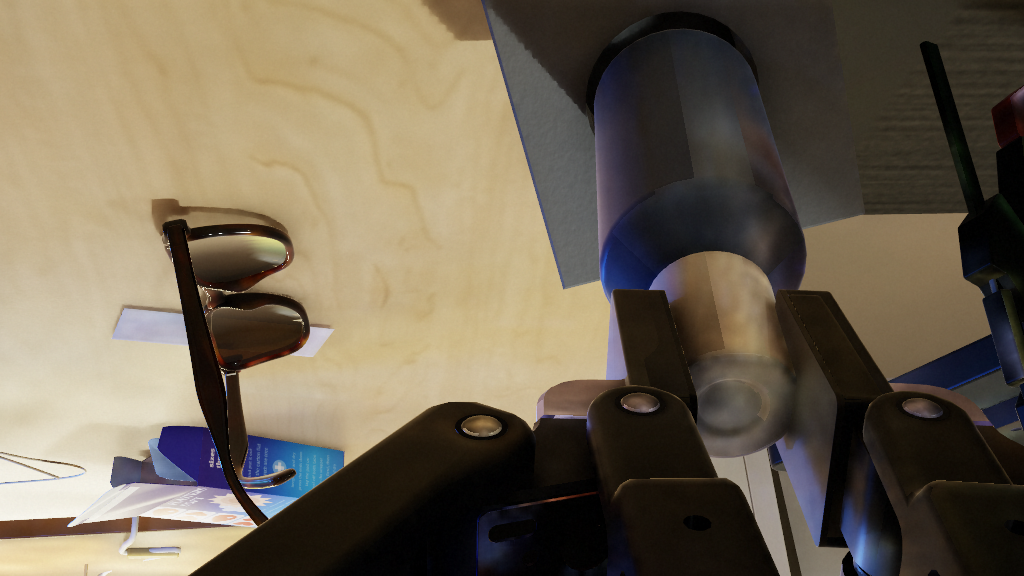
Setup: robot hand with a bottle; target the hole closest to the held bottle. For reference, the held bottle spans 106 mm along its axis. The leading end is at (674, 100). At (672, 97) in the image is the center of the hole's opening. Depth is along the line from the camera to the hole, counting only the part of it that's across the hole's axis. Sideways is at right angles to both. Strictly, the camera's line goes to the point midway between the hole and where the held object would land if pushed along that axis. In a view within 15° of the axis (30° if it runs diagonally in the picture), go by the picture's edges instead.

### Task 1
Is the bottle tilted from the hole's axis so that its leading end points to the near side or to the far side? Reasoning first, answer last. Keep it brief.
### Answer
If it were straight, the bottle would be seen about 16° from end-on
It's seen about 25° from end-on
Its tail end leans 25 - 16 = 9° to the far side, so its leading end points to the near side
Final answer: near side
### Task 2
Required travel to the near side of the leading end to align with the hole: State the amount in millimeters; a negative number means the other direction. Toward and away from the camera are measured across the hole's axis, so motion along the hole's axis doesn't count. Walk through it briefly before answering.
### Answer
Leading end at (674, 100), hole at (672, 97)
Gap along the axis ≈ 3.8 mm
Pushed straight in, it lands at (672, 95)
Its miss has a component of 1.2 px to the near side
Scale that way ≈ 4.28 px/mm
Offset = 1.2 / 4.28 = 0.3 mm
Final answer: -0.3
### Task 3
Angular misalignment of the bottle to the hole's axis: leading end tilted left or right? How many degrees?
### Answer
6 degrees right
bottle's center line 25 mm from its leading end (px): (685, 152)
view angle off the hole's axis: 16 degrees
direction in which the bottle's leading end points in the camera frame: [0.03, -0.56, 0.83]
